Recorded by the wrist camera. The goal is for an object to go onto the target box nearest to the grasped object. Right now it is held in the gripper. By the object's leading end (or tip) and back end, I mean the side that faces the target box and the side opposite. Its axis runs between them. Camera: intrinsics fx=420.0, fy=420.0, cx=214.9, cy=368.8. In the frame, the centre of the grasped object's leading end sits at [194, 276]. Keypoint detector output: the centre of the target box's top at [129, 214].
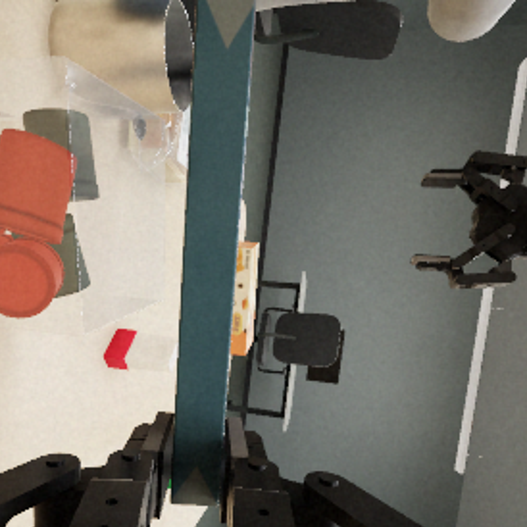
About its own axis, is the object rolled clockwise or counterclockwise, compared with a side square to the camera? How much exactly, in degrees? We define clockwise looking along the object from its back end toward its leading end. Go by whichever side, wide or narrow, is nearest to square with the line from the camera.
Counterclockwise, 1 degree
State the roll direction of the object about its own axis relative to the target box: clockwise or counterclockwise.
Clockwise
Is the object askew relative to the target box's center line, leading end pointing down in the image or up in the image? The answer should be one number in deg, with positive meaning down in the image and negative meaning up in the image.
-1
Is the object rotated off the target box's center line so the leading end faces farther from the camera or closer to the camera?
Closer
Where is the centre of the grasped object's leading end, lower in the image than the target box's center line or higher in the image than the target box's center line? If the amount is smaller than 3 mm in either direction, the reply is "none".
Lower
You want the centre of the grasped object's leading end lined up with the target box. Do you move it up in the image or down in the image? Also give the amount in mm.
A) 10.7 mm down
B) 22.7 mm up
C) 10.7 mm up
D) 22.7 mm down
B
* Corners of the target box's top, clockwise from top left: [63, 52], [166, 118], [165, 300], [82, 339]
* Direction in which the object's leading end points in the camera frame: [-1.00, -0.08, 0.02]
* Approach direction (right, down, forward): [-0.97, -0.12, 0.22]
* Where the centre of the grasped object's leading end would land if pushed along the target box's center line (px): [129, 271]
